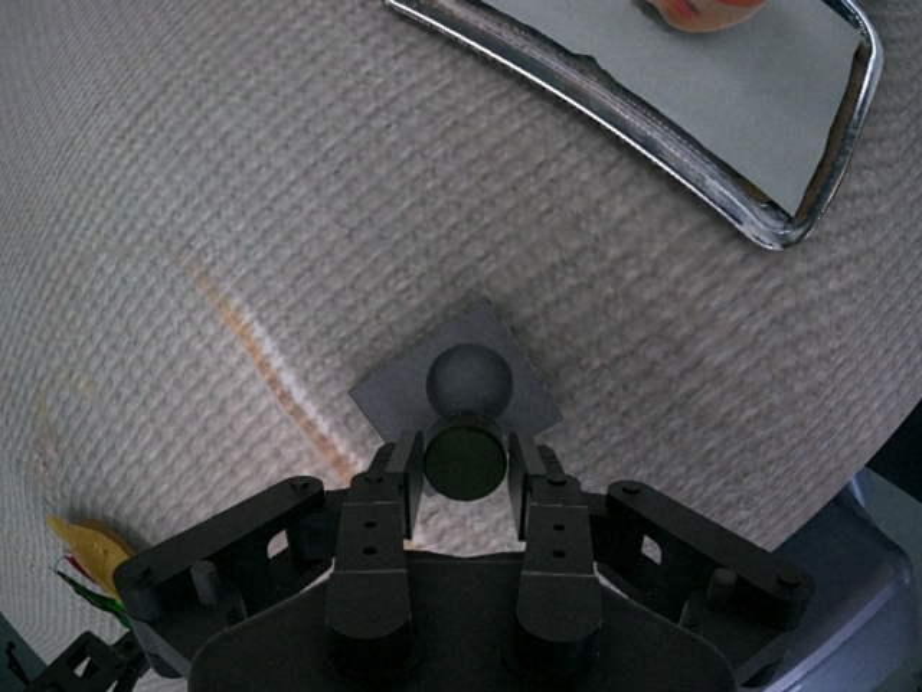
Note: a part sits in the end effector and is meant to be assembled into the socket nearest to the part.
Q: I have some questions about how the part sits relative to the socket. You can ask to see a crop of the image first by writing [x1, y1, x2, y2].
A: [330, 240, 590, 500]
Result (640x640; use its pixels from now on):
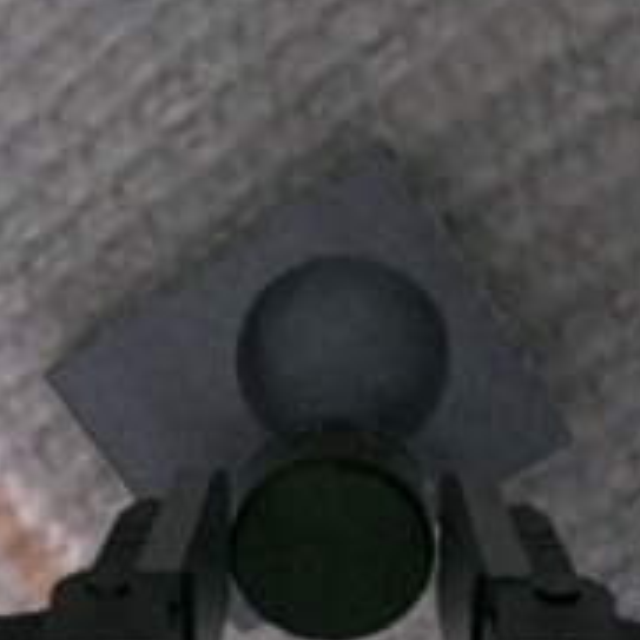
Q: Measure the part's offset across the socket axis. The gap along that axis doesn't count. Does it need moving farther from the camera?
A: No.
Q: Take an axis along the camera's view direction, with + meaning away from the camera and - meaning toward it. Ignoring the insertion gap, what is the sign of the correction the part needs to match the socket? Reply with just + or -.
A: -
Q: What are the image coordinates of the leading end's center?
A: (333, 507)
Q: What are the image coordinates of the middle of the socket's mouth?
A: (342, 360)
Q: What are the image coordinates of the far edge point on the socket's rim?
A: (337, 461)
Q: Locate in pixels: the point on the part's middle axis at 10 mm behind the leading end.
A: (332, 534)
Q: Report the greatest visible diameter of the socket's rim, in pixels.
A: 215
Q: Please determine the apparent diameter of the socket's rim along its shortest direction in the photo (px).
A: 205
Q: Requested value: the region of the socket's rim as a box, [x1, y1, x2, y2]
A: [235, 254, 450, 461]
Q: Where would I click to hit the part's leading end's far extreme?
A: (328, 595)
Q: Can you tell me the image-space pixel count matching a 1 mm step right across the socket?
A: 6.0
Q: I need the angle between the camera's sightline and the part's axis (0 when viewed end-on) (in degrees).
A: 24
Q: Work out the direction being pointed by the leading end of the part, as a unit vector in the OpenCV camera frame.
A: [0.02, -0.20, 0.98]
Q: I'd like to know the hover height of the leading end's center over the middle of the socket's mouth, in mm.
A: 15.8
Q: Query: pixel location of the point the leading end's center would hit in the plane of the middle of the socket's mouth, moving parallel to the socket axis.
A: (335, 470)
